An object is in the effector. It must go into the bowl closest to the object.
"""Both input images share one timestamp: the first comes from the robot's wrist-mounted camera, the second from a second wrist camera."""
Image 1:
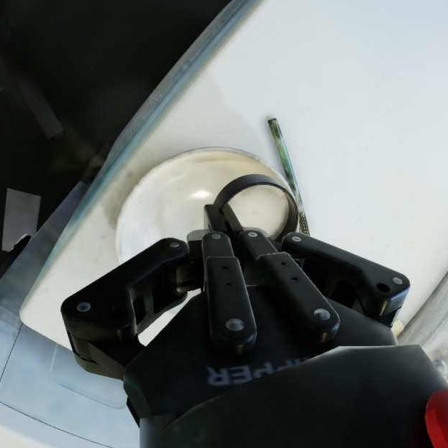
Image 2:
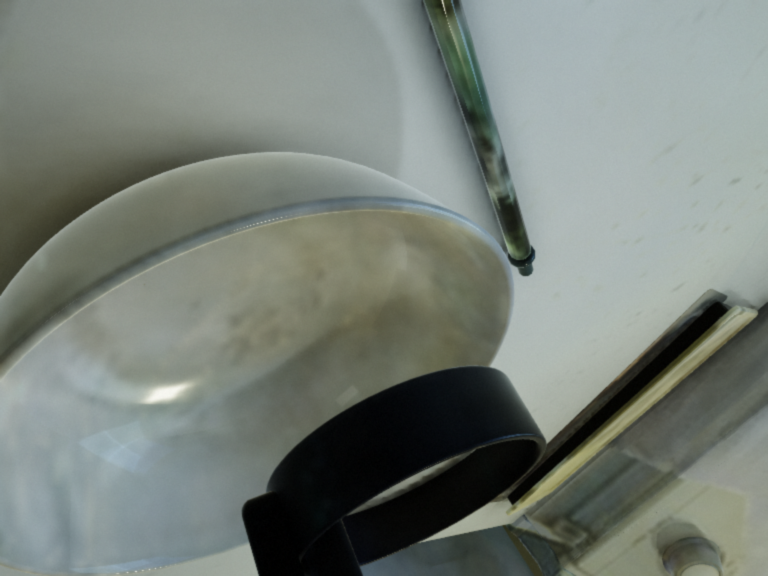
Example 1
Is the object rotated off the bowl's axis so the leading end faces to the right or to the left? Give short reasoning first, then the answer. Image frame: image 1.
Leading end at (251, 213)
10 mm back along its center line: (256, 221)
If it were straight, that would be at (257, 219)
The difference has a component of 0.8 px to the left
At about 1.6 px/mm, that's 0.8 / 1.6 = 0.5 mm
Its back end leans asin(0.5 / 10) = 3° that way, so its leading end points to the right
So: Right

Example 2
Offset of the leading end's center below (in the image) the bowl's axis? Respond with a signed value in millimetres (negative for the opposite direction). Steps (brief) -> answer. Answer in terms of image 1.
Leading end at (251, 213), bowl at (211, 244)
Gap along the axis ≈ 33.5 mm
Pushed straight in, it lands at (233, 197)
Its miss has a component of 46.4 px toward the top of the picture
Scale that way ≈ 1.32 px/mm
Offset = 46.4 / 1.32 = 35.2 mm
So: -35.2

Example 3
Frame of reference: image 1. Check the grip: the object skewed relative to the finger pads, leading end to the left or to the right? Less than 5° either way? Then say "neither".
neither

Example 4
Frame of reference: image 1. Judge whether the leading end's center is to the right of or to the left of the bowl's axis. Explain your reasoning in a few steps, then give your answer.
Leading end at (251, 213), bowl at (211, 244)
Gap along the axis ≈ 33.5 mm
Pushed straight in, it lands at (233, 197)
Its miss has a component of 18.4 px to the right
Scale that way ≈ 1.35 px/mm
Offset = 18.4 / 1.35 = 13.6 mm
So: Right

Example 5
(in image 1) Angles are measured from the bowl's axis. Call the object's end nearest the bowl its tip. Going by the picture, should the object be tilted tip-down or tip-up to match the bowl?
tip-down

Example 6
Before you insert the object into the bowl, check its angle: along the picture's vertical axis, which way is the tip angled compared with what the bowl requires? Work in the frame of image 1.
Up

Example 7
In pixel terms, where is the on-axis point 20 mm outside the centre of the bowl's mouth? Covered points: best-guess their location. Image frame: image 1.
(219, 257)

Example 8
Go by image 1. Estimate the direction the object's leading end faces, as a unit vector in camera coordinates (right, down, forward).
[-0.05, -0.40, 0.91]

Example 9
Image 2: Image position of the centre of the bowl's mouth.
(271, 421)

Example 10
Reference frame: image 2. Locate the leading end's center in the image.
(391, 440)

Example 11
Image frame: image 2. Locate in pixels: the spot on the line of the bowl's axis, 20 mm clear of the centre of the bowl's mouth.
(304, 489)

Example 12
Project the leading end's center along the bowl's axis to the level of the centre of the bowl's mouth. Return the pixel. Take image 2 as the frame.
(317, 315)
